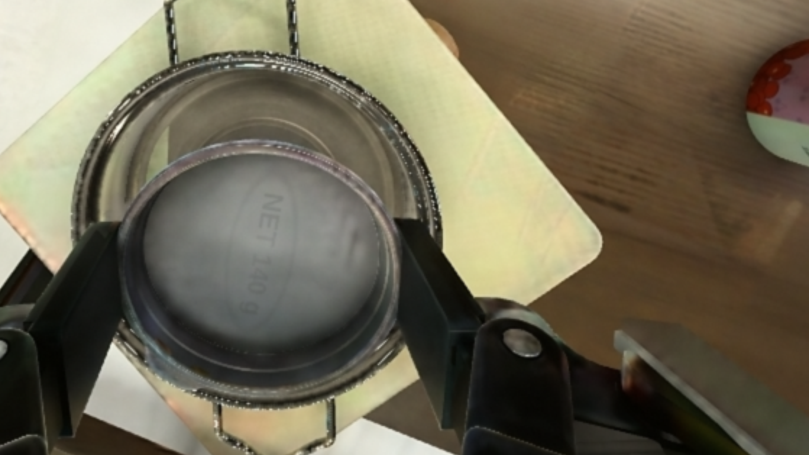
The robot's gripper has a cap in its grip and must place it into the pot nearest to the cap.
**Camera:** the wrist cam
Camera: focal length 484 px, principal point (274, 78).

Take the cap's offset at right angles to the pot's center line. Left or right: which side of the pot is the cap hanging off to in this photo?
right
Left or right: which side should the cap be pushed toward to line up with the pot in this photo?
left
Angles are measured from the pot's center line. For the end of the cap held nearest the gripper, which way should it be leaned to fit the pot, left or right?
left
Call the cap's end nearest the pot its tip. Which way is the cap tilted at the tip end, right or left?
Left
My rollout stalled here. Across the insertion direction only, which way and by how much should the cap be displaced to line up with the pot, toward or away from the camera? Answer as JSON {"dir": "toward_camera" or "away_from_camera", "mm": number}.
{"dir": "away_from_camera", "mm": 1}
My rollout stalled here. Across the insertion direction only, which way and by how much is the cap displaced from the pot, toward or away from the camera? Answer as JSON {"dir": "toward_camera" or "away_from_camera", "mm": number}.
{"dir": "toward_camera", "mm": 1}
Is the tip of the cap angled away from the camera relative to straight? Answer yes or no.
no
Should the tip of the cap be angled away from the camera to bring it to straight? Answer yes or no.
yes
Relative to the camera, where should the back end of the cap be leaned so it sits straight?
Toward the camera
